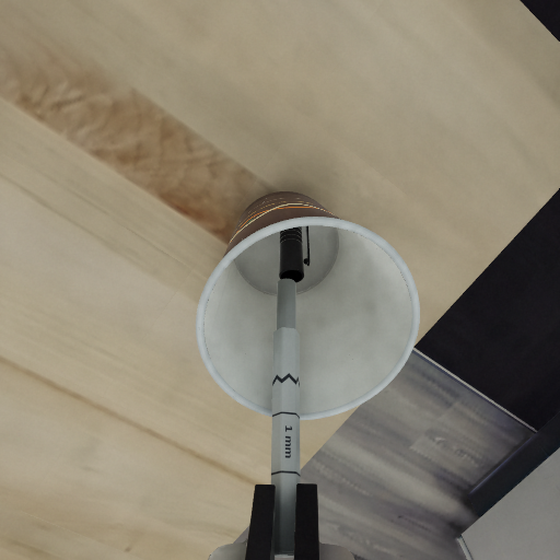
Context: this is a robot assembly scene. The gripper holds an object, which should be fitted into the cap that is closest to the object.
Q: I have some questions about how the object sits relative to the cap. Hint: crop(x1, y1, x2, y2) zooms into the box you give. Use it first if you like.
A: crop(230, 240, 340, 350)
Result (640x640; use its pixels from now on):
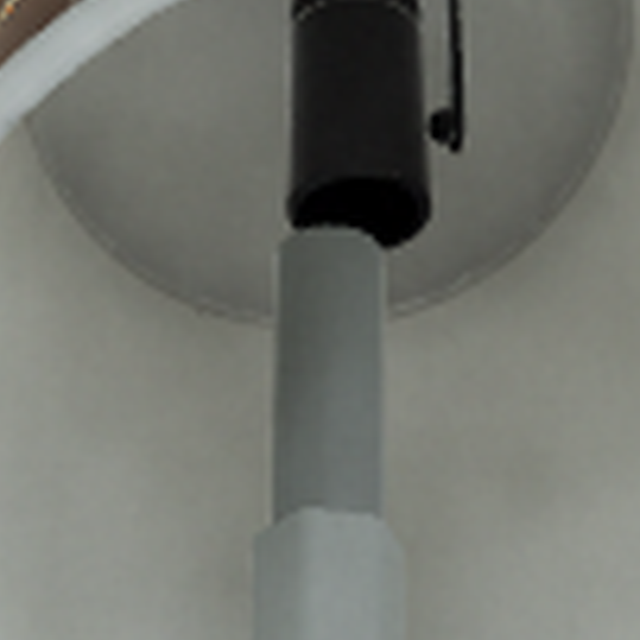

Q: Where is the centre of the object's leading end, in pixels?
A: (329, 256)

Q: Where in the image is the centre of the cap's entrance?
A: (359, 213)

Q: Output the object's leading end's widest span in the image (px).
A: 108

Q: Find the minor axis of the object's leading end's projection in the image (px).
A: 61

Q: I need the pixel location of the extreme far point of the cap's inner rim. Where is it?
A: (359, 248)

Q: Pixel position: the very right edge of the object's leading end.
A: (384, 256)

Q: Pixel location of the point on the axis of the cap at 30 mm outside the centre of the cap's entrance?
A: (364, 524)

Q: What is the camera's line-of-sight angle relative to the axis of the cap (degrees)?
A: 54

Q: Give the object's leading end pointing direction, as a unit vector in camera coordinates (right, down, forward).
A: [0.01, -0.82, 0.58]

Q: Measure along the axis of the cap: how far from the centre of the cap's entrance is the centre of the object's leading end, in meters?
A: 0.0066 m

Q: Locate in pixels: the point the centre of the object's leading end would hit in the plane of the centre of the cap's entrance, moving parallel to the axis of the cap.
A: (328, 192)

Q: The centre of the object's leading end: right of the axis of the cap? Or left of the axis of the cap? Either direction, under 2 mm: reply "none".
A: left

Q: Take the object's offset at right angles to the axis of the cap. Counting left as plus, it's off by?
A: 2.5 mm

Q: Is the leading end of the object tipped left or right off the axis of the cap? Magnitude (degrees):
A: 1° right

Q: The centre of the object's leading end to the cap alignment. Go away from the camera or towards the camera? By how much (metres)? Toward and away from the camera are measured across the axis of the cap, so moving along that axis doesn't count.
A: 0.0031 m away

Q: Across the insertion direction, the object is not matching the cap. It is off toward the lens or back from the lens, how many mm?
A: Toward the lens, 3.1 mm.
